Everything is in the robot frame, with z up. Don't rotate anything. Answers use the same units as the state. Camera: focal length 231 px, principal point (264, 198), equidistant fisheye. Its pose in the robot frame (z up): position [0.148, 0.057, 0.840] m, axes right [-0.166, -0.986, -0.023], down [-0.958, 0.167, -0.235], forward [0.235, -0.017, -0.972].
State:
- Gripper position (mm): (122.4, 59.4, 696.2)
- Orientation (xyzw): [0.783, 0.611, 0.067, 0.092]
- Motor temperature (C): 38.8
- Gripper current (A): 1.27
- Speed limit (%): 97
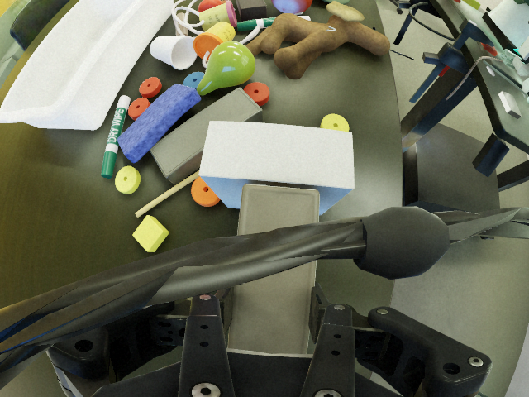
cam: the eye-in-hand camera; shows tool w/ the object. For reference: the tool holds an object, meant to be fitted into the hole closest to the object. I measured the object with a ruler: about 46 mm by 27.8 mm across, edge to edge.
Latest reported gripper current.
1.27 A
